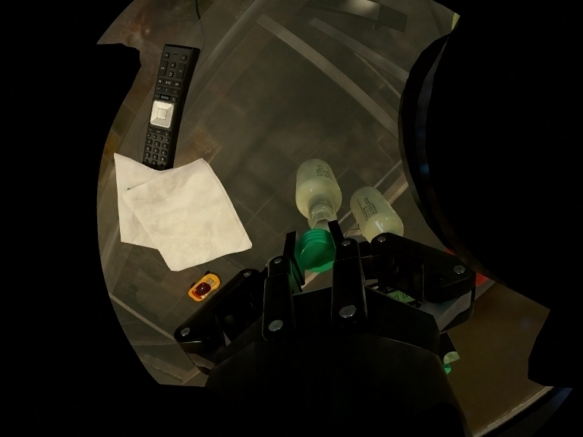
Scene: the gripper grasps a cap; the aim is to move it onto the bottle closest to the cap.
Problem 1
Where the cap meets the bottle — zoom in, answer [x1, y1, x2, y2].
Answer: [260, 190, 360, 290]
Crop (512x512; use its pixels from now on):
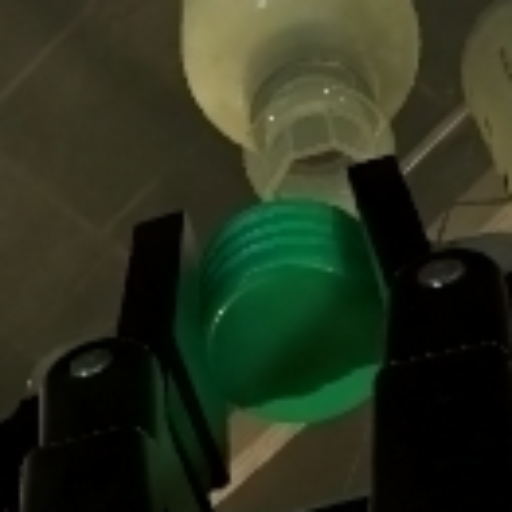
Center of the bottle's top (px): (327, 198)
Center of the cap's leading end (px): (291, 277)
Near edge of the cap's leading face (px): (279, 195)
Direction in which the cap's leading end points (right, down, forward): [0.03, -0.43, 0.90]
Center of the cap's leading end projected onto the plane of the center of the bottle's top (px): (281, 180)

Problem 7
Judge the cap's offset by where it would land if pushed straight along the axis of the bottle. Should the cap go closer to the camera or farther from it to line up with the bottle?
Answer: Farther

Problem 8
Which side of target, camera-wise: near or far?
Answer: Near.
